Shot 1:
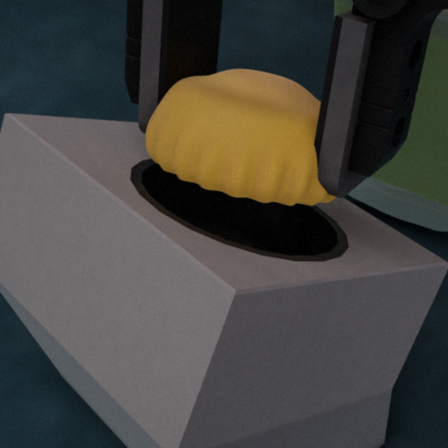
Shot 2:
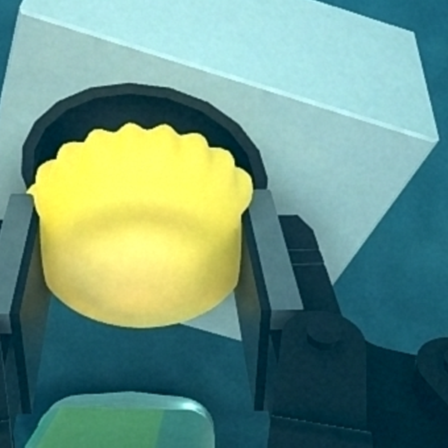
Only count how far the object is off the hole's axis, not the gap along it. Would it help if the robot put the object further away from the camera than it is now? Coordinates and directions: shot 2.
Yes

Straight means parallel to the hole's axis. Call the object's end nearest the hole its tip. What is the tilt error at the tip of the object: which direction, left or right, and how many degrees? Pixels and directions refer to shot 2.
Left, 7.4°

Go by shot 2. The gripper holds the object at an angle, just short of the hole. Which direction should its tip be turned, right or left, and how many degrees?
Right, 7.4 degrees

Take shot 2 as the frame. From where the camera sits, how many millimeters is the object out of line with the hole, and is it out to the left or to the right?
0.6 mm, to the right

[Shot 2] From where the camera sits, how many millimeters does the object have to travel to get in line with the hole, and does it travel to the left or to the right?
0.6 mm, to the left
